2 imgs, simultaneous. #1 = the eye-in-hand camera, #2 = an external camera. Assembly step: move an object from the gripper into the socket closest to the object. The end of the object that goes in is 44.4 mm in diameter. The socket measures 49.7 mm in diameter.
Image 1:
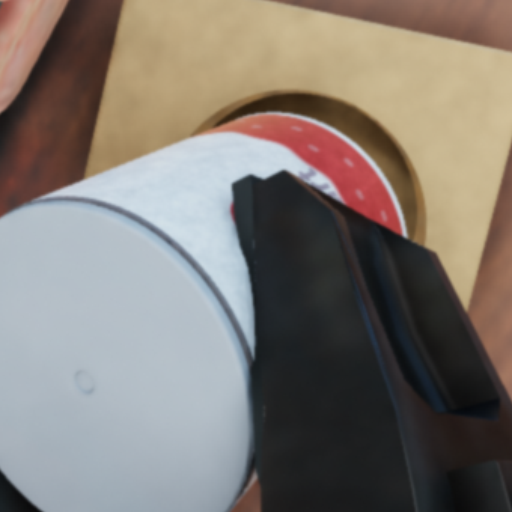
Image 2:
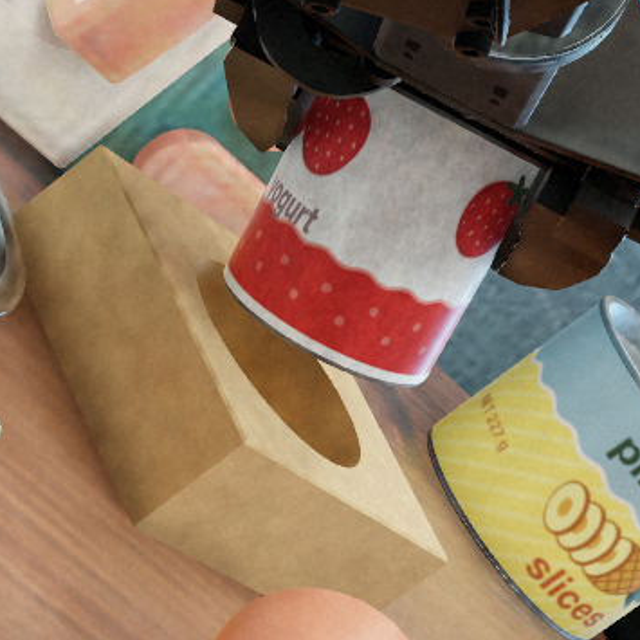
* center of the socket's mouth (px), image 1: (289, 222)
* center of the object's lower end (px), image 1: (285, 235)
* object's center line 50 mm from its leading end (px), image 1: (128, 349)
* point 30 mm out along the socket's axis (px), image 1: (278, 243)
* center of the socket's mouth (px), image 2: (279, 362)
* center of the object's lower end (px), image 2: (322, 327)
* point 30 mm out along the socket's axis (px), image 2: (400, 271)
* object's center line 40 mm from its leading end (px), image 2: (420, 148)
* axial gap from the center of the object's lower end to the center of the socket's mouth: 11.4 mm
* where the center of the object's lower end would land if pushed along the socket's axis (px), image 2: (277, 361)
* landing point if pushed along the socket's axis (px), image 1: (289, 227)
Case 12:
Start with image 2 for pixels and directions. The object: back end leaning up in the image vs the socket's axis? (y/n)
yes
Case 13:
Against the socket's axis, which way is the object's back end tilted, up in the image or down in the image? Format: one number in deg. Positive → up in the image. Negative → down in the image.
23
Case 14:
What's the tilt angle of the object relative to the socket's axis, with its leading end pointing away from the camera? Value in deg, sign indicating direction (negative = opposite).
3
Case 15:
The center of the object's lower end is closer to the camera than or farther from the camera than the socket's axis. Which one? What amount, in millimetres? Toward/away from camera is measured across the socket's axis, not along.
closer, 0.9 mm
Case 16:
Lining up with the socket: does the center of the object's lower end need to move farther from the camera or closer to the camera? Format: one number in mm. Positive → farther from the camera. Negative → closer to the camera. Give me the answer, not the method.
0.9
